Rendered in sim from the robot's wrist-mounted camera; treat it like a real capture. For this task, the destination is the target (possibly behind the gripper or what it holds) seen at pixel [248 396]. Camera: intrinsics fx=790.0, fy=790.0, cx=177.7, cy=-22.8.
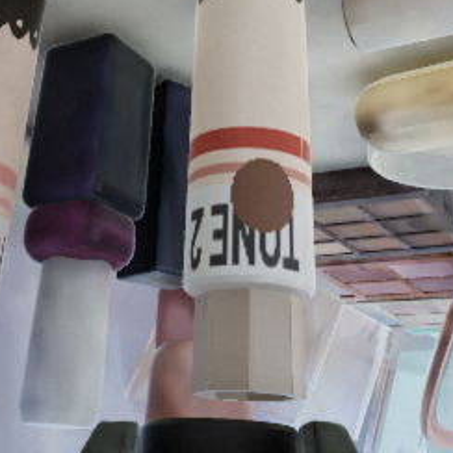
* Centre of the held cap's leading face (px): (220, 426)
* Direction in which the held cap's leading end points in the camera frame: [0.04, -0.82, 0.57]
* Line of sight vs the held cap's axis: 84.9°
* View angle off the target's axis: 85.0°
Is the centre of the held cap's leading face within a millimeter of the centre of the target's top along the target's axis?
No
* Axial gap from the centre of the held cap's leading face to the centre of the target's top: 0.0040 m
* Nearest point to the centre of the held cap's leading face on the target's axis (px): (248, 431)
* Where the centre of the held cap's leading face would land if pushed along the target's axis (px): (221, 389)
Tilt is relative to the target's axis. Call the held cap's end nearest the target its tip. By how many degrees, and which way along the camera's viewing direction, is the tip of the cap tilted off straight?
1.8° away from the camera
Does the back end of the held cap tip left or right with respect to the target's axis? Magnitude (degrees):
Right, 0.8°
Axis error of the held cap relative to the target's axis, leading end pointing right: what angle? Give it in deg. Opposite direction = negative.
-0.8
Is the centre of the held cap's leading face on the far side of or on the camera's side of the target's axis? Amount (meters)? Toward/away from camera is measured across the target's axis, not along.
Can't tell exactly from this view: probably between 0.0170 m to the camera's side and 0.0060 m to the camera's side. I'd look again from closer, or from another side.
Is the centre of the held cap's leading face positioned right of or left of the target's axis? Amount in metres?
Left, 0.0035 m
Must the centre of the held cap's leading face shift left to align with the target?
No
